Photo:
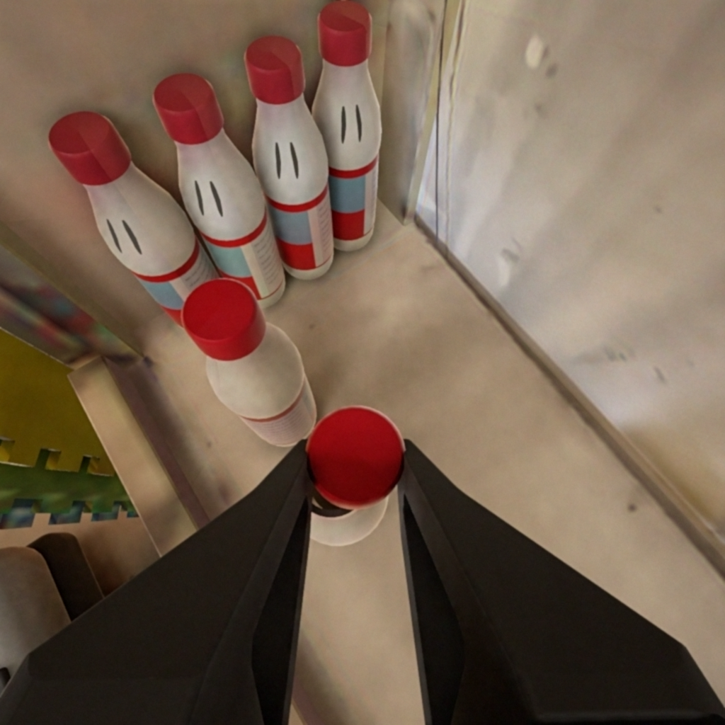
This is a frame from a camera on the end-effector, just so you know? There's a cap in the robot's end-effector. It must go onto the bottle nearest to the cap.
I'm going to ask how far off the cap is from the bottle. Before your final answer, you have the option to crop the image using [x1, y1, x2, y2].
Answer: [250, 360, 430, 540]
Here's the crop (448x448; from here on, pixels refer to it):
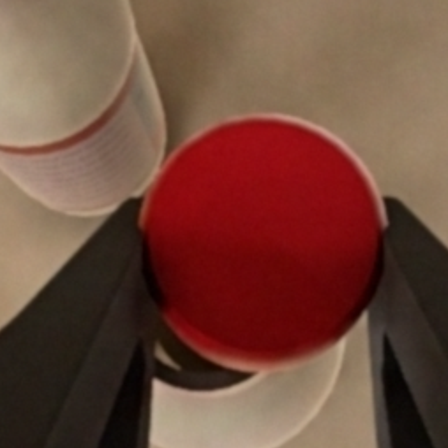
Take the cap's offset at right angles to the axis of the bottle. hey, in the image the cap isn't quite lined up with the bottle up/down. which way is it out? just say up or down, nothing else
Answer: up
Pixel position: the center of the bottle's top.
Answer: (204, 292)
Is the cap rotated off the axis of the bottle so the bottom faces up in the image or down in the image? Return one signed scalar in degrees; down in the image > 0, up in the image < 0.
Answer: 0
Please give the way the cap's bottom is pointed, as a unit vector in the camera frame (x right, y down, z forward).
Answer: [-0.02, 0.35, 0.94]
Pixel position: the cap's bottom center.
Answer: (262, 251)
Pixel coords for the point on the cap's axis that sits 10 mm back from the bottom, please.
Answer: (263, 238)
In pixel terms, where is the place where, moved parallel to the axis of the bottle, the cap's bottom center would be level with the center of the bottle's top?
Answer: (262, 257)
